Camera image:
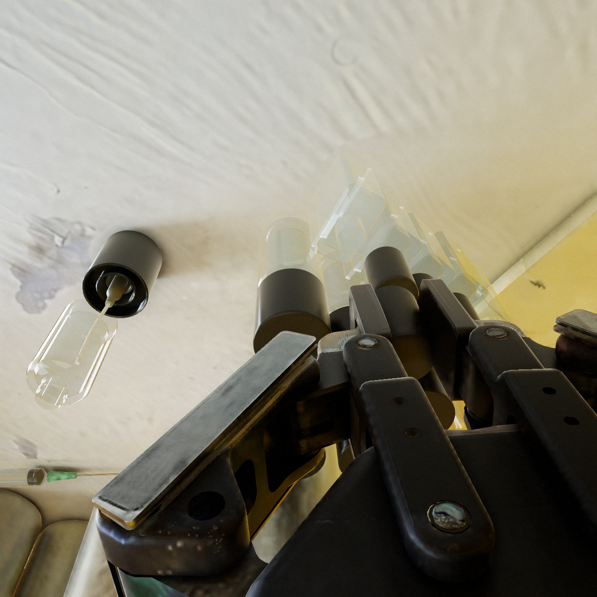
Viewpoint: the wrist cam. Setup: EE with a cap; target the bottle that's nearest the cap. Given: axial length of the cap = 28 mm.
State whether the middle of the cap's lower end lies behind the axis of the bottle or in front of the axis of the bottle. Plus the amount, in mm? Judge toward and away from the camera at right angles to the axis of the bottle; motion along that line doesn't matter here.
behind, 5.0 mm
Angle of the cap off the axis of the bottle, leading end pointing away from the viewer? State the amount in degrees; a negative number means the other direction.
0
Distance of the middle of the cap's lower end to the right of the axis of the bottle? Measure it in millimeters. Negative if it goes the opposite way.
+6.1
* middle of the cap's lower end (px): (389, 309)
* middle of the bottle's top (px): (351, 239)
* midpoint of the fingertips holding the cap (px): (394, 309)
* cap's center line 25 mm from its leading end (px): (403, 354)
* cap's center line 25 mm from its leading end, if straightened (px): (403, 354)
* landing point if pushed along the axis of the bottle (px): (368, 245)
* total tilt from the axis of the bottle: 0°
